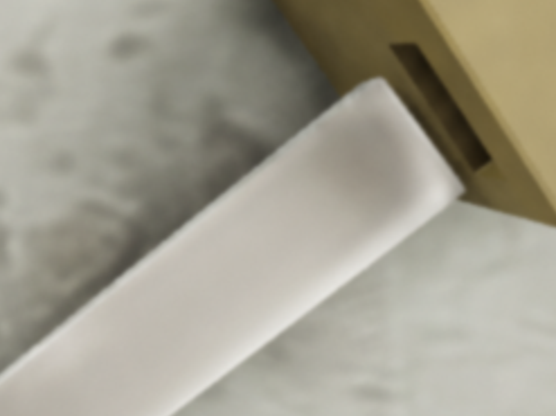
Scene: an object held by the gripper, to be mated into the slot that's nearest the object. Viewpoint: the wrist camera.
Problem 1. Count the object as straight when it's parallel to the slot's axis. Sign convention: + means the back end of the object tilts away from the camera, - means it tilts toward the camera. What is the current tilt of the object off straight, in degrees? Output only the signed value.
-3
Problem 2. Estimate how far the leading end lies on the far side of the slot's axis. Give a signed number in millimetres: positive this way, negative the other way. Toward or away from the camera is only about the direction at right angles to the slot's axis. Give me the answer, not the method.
8.0
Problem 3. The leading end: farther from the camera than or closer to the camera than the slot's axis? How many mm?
farther, 8.0 mm
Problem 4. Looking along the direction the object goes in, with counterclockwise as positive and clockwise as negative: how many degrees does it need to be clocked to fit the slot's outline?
-8°
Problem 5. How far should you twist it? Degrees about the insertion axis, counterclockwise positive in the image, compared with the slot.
-8
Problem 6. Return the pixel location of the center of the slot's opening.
(447, 112)
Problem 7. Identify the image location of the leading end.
(417, 133)
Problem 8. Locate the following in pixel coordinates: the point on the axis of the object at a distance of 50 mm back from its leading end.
(107, 376)
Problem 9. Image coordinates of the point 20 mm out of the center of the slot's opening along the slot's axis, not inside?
(300, 227)
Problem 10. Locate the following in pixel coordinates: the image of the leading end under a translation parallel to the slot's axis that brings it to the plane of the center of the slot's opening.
(427, 126)
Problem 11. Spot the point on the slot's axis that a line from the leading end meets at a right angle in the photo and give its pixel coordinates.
(437, 120)
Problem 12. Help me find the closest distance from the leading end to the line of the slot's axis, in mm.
8.0 mm
